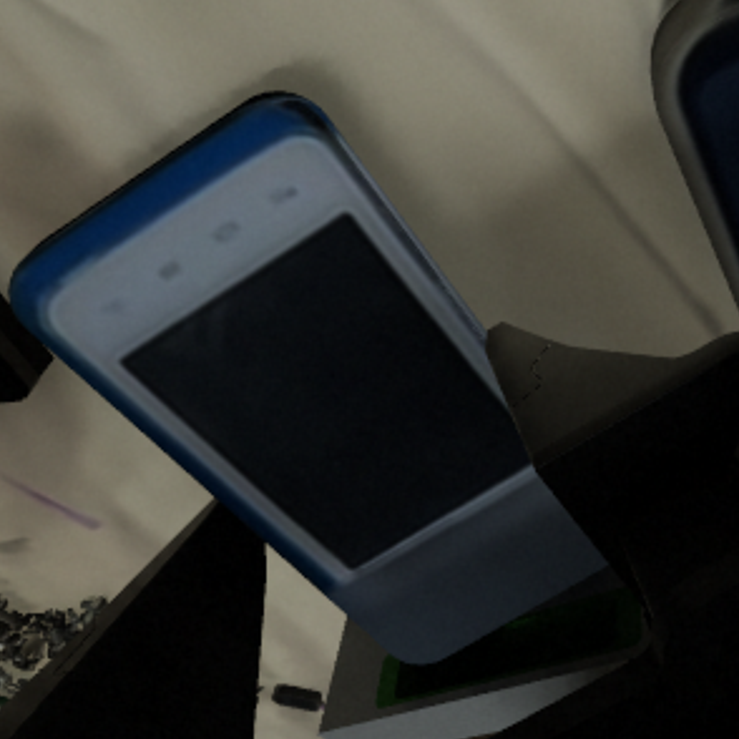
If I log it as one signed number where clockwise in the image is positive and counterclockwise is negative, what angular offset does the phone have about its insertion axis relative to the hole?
-18°
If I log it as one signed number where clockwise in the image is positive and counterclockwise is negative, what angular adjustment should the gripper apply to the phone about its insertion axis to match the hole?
18°
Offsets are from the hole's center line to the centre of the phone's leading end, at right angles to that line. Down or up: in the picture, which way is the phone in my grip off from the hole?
up
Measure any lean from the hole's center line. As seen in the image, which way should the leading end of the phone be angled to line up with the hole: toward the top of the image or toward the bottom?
top
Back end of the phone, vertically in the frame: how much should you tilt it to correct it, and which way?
5°, down
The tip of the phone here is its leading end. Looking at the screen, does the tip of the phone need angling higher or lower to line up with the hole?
Higher
